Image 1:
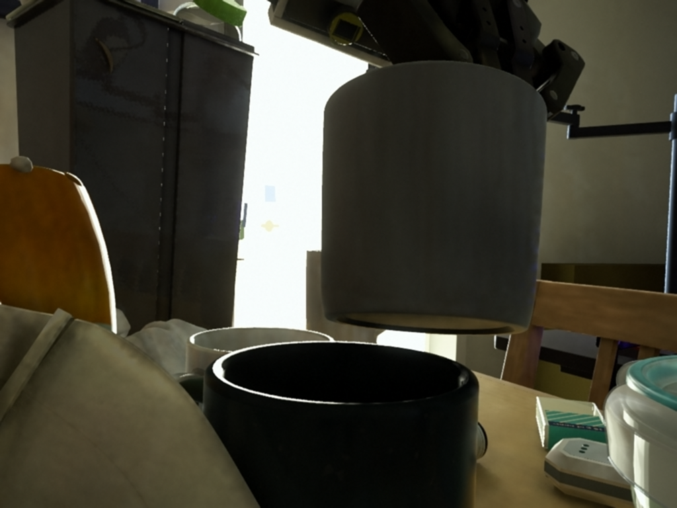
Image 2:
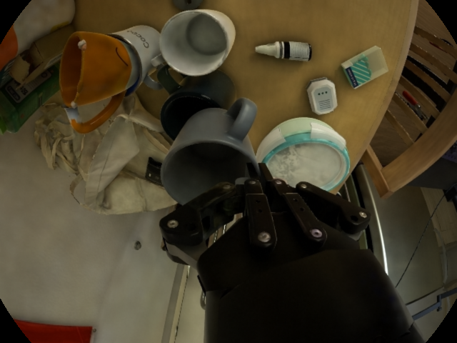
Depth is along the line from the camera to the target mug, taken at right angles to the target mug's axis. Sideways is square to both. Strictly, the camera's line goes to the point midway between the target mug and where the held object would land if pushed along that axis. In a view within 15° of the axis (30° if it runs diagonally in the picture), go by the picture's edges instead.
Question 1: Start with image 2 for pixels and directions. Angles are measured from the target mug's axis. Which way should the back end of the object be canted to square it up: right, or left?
It should be canted left.

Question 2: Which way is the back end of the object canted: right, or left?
It's canted right.

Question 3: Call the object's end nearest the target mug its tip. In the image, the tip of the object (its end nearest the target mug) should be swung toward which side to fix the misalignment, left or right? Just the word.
right

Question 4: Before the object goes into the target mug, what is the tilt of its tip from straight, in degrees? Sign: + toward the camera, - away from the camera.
-14°

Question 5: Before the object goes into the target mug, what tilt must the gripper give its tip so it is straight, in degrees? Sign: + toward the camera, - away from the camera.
+14°

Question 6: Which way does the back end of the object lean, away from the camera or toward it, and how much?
Toward the camera, 14 degrees.

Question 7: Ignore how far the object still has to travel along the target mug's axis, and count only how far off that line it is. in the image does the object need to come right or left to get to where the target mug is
left

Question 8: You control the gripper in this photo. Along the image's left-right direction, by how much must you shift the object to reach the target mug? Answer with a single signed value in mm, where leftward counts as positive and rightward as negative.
+31.5 mm
